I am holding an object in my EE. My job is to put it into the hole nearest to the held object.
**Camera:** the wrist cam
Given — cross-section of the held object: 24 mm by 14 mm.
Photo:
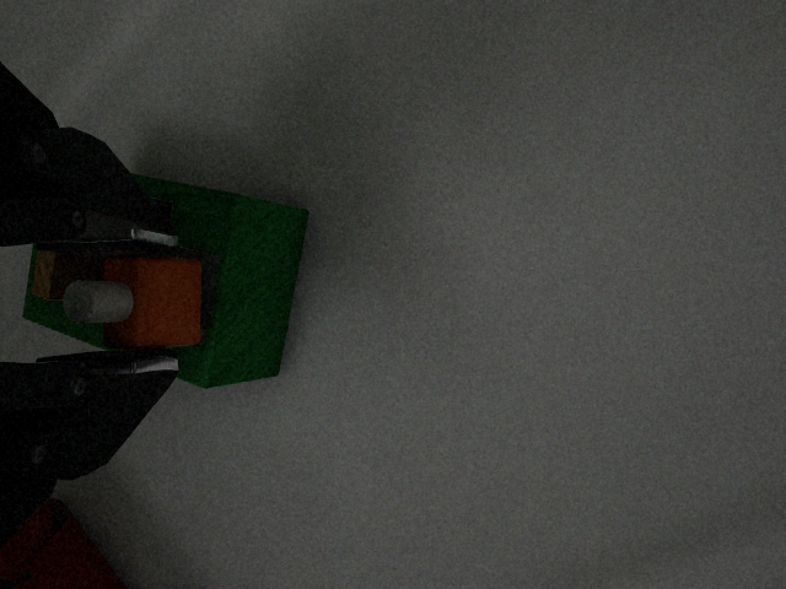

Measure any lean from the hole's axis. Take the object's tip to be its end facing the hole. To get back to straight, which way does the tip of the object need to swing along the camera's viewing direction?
Toward the camera

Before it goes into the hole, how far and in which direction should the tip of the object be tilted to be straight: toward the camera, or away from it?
4.7° toward the camera

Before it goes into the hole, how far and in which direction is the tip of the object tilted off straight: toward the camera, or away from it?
4.7° away from the camera

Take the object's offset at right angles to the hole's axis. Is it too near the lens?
Yes

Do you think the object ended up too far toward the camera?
Yes

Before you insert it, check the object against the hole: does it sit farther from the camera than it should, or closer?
Closer

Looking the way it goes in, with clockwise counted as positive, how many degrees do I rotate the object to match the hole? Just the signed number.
+12.2

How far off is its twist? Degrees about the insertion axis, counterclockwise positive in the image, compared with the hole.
+12.2

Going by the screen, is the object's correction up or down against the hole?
The correction is up on the screen.
